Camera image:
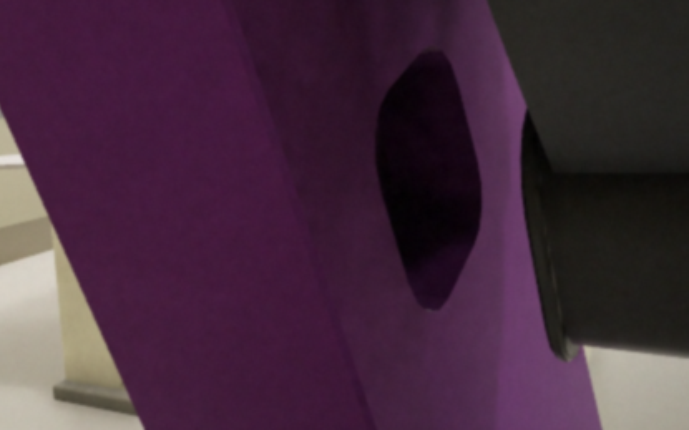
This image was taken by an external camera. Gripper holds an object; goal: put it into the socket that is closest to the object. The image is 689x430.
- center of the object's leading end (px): x=543, y=201
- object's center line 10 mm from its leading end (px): x=659, y=203
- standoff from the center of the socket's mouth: 12 mm
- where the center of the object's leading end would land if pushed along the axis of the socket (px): x=428, y=200
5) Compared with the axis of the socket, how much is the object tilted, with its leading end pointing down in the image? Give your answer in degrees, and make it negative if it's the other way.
0
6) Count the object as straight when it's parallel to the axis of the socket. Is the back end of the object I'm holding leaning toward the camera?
No.
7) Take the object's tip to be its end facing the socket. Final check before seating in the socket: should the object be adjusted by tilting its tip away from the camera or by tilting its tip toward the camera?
It should be adjusted by tilting its tip 4° away from the camera.
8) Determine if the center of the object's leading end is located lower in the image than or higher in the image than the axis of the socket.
lower
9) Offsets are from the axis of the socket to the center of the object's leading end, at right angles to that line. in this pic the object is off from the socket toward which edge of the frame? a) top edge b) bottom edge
b
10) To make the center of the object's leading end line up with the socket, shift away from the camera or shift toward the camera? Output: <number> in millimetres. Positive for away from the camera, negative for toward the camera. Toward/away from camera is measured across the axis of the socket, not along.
+3
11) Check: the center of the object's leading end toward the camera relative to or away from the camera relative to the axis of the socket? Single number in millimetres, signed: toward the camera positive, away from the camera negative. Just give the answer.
+3
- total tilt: 4°
